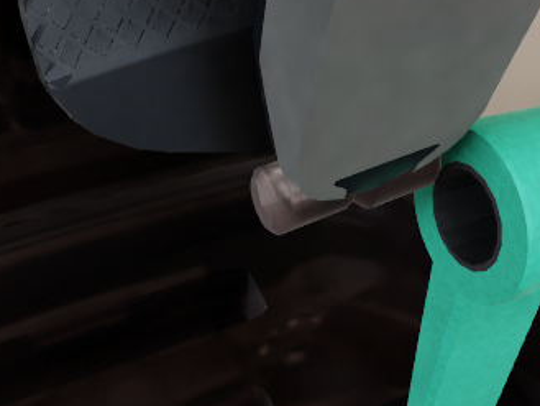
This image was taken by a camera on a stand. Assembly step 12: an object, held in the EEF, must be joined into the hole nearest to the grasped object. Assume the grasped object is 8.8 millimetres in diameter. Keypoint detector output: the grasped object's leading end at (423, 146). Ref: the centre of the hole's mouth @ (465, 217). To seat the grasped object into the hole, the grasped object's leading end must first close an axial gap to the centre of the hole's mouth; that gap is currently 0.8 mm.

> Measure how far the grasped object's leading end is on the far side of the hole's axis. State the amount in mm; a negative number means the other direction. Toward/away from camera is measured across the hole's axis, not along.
+3.3

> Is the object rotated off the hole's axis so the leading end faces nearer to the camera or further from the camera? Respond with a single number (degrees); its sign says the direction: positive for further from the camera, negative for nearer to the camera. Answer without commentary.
-3

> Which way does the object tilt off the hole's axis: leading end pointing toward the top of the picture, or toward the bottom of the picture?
up

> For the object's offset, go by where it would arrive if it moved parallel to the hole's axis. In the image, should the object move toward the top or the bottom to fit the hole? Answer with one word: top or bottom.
bottom
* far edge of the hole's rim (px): (438, 222)
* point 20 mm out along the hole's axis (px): (303, 269)
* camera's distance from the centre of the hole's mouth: 7.7 cm
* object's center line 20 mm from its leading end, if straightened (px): (260, 185)
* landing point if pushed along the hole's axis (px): (429, 144)
